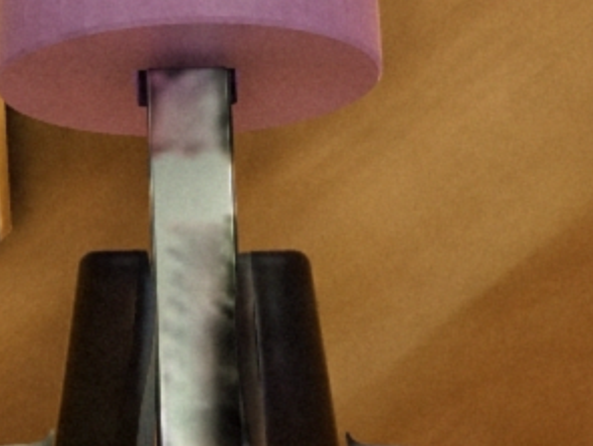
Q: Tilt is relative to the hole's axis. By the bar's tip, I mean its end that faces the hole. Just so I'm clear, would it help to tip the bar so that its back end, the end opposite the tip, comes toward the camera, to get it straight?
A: No
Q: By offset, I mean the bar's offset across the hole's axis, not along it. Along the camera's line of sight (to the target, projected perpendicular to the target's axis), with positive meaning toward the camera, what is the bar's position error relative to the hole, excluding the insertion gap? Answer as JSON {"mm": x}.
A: {"mm": 5.9}
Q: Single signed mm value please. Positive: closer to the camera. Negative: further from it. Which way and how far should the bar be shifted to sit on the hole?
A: -5.9
